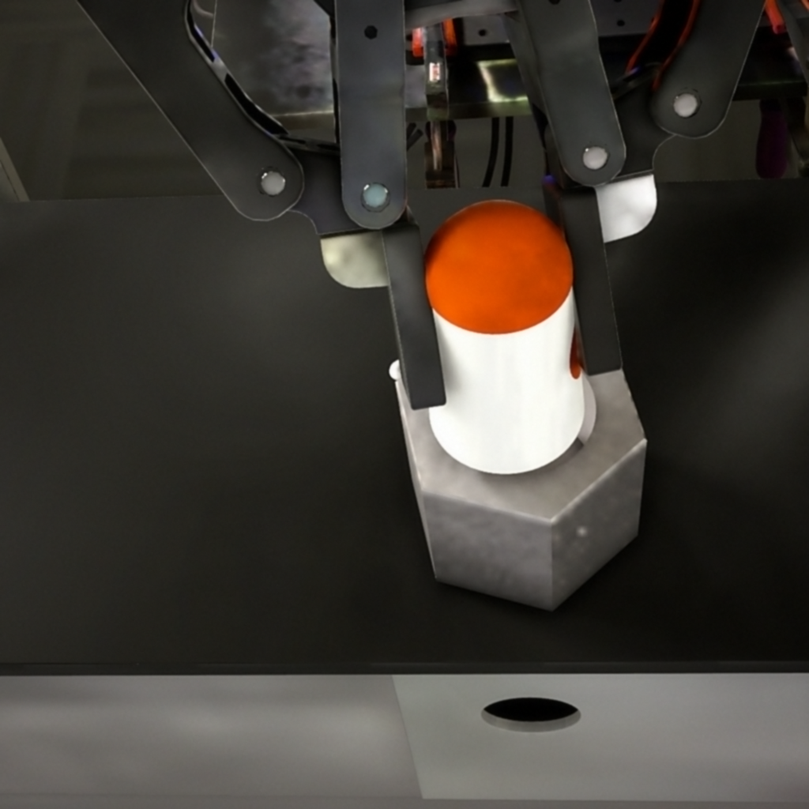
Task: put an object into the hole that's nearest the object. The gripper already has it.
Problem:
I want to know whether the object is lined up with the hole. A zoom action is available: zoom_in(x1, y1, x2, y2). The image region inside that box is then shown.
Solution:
zoom_in(190, 130, 630, 570)
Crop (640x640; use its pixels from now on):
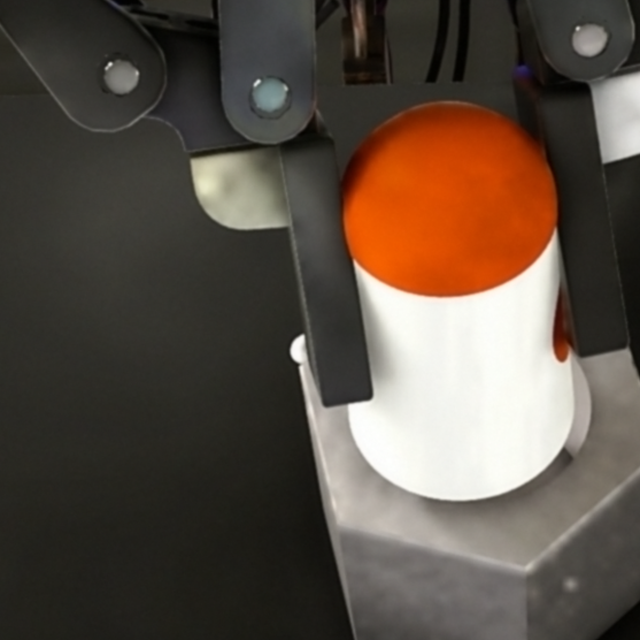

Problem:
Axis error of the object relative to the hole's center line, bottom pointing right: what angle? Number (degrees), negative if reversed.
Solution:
0

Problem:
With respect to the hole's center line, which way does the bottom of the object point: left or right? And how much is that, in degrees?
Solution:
0°

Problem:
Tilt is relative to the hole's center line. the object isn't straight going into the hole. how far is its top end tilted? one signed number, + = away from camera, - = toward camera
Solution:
+4°

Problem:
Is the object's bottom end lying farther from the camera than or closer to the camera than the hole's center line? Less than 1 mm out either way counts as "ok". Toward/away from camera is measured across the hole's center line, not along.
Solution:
closer

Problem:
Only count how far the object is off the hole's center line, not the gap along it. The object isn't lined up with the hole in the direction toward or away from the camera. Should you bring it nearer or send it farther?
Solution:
Farther
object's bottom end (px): [461, 410]
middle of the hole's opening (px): [478, 406]
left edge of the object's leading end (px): [349, 416]
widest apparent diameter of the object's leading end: 224 px
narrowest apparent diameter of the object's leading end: 180 px
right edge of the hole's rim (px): [590, 400]
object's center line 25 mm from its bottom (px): [454, 305]
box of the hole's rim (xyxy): [366, 313, 590, 503]
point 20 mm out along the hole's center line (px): [474, 333]

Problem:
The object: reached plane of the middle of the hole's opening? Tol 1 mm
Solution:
no
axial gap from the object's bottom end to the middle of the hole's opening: 8.3 mm
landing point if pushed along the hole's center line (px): [463, 438]
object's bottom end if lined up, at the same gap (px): [476, 376]
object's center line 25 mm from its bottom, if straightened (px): [455, 315]
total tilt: 4°
